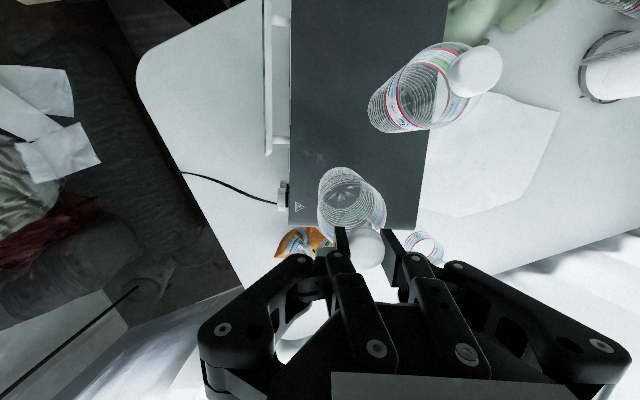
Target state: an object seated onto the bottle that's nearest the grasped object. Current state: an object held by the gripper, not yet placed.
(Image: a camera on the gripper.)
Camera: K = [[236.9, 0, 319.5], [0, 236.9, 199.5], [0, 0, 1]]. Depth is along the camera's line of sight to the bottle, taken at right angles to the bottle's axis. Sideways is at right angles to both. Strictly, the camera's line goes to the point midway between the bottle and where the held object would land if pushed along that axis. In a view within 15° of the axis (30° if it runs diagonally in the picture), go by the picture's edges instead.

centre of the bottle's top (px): (357, 228)
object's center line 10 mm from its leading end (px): (364, 253)
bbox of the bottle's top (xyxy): [338, 211, 375, 246]
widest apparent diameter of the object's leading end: 40 px
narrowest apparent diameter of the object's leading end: 33 px
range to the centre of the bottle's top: 18.4 cm
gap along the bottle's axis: 20 mm
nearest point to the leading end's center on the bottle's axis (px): (361, 239)
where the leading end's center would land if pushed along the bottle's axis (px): (358, 233)
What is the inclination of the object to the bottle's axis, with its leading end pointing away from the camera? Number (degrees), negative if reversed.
-9
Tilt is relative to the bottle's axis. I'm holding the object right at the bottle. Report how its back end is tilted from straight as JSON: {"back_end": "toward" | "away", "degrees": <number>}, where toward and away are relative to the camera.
{"back_end": "away", "degrees": 9}
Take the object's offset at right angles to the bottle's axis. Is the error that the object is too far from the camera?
Yes
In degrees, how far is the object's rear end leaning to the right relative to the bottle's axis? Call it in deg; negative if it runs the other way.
-4
